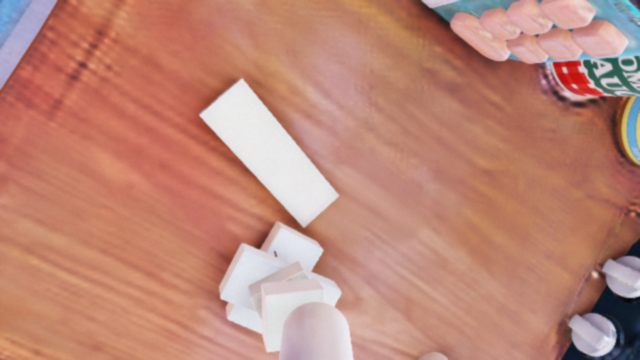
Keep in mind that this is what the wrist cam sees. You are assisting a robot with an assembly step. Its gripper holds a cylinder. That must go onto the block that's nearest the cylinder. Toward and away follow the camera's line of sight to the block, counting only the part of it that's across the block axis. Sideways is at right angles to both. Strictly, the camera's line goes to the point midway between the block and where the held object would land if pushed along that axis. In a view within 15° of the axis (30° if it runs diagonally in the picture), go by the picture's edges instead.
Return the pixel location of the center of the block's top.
(295, 320)

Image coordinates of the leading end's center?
(315, 331)

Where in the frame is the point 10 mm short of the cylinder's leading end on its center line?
(315, 344)

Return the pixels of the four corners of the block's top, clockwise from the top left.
(265, 295), (325, 288), (324, 345), (266, 353)

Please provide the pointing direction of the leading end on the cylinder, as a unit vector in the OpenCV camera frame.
[0.00, -0.21, 0.98]

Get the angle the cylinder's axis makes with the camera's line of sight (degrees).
30

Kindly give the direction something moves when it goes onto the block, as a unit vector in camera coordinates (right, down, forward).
[-0.25, -0.19, 0.95]

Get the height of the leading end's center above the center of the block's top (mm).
15.3

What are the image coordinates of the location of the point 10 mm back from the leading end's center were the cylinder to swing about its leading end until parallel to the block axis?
(321, 343)

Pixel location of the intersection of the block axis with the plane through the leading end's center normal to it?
(302, 337)

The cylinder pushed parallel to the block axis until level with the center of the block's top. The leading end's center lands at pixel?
(308, 315)
